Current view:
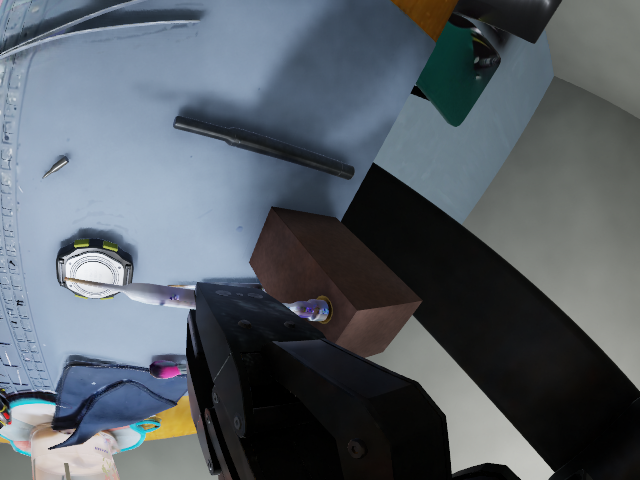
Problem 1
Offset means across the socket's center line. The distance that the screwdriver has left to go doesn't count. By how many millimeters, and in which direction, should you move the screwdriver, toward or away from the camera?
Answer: 2.0 mm away from the camera
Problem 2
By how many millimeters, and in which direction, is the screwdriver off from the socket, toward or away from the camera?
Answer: 2.0 mm toward the camera
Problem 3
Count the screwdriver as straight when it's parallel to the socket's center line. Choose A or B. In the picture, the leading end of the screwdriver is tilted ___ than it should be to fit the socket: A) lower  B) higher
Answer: A
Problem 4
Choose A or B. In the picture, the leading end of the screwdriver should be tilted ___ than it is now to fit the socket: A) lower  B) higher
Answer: B
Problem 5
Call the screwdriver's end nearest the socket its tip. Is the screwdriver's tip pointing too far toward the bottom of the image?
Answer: Yes
